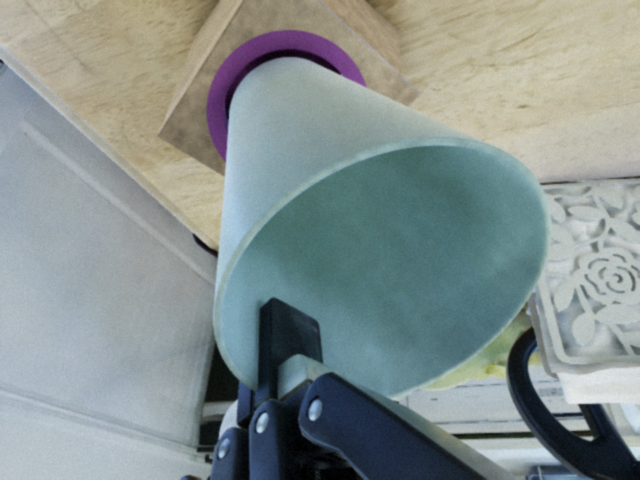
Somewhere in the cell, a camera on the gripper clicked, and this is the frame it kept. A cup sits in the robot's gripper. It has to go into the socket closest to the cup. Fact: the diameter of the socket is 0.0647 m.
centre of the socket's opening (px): [290, 118]
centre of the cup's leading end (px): [287, 117]
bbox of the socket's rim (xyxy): [223, 49, 354, 177]
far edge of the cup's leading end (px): [299, 166]
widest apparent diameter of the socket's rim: 131 px
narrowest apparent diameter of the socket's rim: 127 px
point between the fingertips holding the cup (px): [282, 321]
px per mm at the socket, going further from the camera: 2.0
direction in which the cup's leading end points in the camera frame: [-0.27, -0.58, 0.77]
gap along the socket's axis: 5.2 mm
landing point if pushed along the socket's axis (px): [286, 113]
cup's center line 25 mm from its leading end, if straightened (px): [292, 136]
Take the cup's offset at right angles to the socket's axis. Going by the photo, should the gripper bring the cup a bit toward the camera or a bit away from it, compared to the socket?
A bit away from the camera, 3.1 mm.
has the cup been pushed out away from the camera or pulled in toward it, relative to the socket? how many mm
pulled in toward the camera, 3.1 mm
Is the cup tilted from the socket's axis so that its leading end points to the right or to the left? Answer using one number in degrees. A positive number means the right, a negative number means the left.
-7
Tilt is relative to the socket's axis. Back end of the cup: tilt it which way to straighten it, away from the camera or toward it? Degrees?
Toward the camera, 3°
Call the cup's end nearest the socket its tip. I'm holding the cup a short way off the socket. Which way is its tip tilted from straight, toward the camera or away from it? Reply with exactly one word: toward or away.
toward
